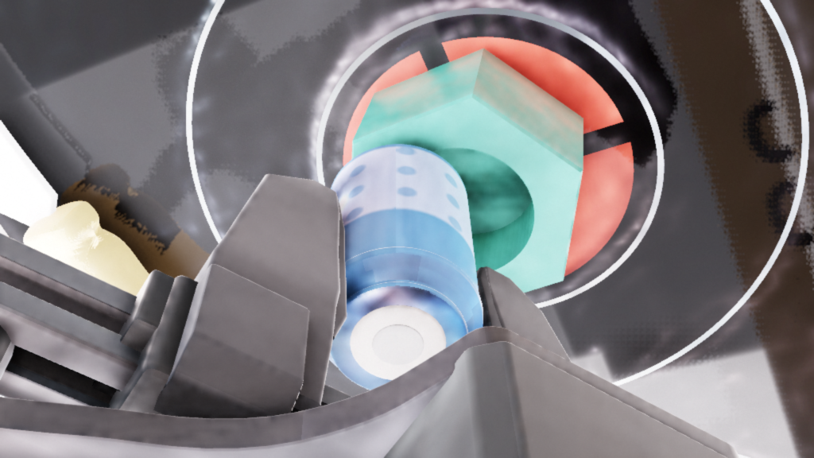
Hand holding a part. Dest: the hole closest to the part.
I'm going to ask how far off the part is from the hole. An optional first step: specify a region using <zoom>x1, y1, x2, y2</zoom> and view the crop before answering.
<zoom>140, 20, 550, 430</zoom>
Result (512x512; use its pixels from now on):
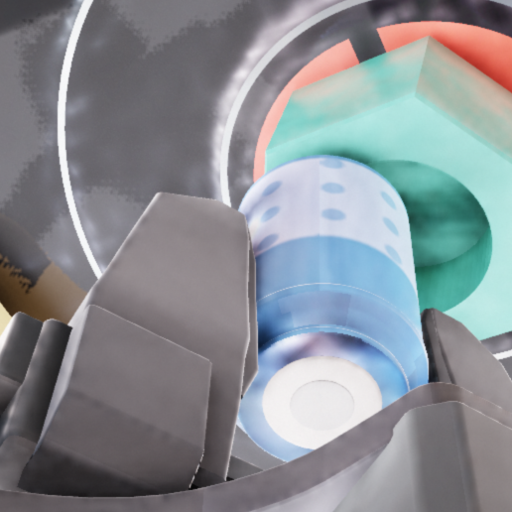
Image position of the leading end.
[322, 228]
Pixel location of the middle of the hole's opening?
[399, 242]
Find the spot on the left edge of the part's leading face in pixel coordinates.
[237, 212]
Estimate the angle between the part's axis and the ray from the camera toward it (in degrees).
31°
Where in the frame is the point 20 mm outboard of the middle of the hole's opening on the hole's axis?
[380, 332]
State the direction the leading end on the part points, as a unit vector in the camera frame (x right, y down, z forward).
[-0.01, -0.54, 0.84]
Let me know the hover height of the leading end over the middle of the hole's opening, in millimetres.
2.7 mm
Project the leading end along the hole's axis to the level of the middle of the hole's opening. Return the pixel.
[325, 217]
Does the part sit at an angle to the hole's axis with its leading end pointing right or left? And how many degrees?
left, 9°
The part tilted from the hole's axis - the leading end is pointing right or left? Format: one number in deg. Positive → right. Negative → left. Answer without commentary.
-9
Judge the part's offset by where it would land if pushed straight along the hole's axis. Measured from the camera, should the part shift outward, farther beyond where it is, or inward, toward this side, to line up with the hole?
Outward
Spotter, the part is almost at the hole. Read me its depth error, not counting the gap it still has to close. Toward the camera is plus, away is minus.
+0.7 mm
